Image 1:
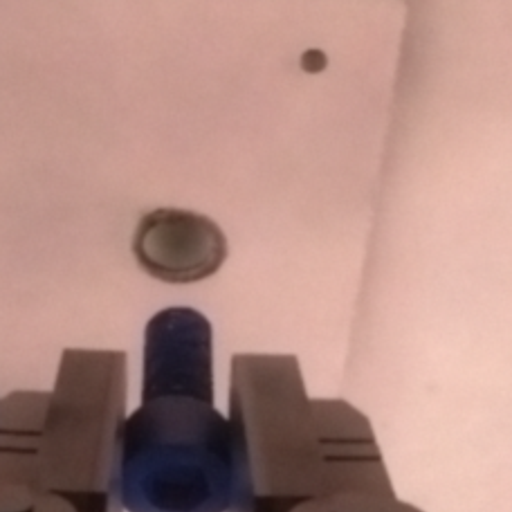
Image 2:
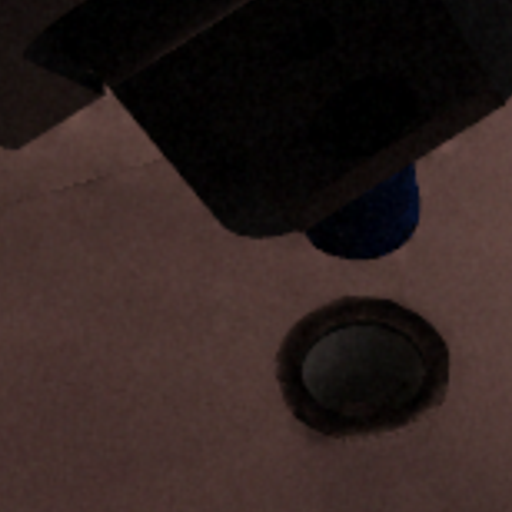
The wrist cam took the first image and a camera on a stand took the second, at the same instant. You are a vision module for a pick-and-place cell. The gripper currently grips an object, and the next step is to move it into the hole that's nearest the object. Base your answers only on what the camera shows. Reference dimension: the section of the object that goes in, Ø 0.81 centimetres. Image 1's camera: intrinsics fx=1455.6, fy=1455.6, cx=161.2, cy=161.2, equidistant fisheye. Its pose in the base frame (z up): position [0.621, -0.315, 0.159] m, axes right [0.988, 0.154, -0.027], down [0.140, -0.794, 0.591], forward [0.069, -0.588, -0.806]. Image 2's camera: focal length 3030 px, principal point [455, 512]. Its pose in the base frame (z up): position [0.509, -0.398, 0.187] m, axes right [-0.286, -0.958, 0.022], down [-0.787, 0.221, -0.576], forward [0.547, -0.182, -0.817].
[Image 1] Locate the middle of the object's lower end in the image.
[178, 331]
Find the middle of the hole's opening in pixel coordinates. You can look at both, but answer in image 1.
[177, 246]
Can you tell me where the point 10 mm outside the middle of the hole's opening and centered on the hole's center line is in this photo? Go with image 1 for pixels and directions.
[176, 298]
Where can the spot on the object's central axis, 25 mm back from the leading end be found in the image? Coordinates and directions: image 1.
[176, 470]
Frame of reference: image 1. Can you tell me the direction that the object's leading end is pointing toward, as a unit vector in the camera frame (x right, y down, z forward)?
[0.02, -0.49, 0.87]
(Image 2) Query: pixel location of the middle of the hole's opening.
[363, 367]
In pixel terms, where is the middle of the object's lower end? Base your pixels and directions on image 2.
[361, 217]
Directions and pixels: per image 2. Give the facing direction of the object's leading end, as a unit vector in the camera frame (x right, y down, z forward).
[0.09, 0.54, 0.84]
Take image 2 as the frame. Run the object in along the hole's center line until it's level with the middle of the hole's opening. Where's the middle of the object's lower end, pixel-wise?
[362, 363]
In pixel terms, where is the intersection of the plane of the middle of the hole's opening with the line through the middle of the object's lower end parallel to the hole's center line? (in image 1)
[180, 247]
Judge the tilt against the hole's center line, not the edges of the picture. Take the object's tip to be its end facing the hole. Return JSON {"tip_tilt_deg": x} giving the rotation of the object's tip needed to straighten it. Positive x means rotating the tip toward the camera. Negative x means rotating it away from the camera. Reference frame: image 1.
{"tip_tilt_deg": 7}
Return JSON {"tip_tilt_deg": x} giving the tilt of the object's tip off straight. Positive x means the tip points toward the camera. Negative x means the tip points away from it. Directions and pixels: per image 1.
{"tip_tilt_deg": -7}
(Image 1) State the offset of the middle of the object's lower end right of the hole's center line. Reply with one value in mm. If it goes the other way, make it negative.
0.4
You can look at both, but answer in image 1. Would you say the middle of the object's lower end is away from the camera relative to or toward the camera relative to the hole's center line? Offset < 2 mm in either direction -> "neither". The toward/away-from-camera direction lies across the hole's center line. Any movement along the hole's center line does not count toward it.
neither
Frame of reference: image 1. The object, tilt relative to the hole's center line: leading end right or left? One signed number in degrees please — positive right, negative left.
0
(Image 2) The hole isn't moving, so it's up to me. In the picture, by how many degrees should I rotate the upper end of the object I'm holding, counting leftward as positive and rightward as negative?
-6°
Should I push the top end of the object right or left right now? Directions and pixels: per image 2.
Right
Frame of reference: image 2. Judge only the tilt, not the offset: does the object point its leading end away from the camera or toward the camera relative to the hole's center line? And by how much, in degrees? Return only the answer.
away, 2°
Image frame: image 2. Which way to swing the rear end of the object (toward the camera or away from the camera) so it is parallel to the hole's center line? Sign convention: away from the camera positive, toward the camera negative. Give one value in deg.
2
